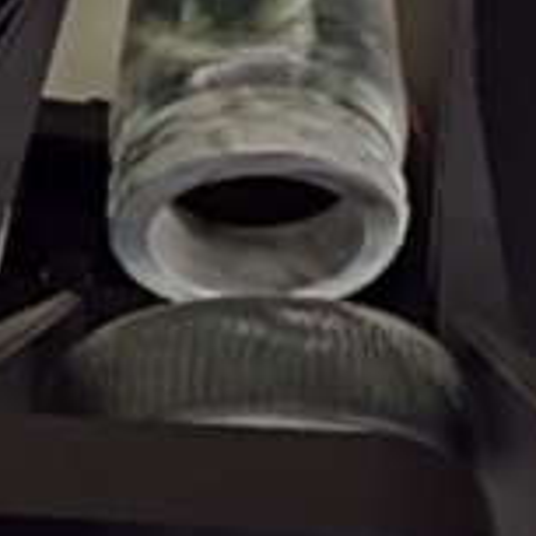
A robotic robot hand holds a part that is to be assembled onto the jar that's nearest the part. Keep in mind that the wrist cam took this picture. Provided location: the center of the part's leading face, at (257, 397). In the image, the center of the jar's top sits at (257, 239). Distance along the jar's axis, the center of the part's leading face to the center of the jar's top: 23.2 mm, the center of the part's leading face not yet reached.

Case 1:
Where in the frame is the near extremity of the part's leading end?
(258, 290)
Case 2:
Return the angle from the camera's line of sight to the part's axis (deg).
70
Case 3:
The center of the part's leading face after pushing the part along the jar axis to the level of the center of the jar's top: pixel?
(259, 205)
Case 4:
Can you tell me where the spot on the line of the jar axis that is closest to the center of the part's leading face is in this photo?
(254, 430)
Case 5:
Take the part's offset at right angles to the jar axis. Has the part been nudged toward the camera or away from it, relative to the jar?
Toward it
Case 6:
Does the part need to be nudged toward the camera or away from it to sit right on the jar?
Away from it
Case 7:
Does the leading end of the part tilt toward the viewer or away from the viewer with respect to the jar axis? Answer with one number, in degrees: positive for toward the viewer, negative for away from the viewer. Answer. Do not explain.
1
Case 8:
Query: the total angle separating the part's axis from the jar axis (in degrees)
1
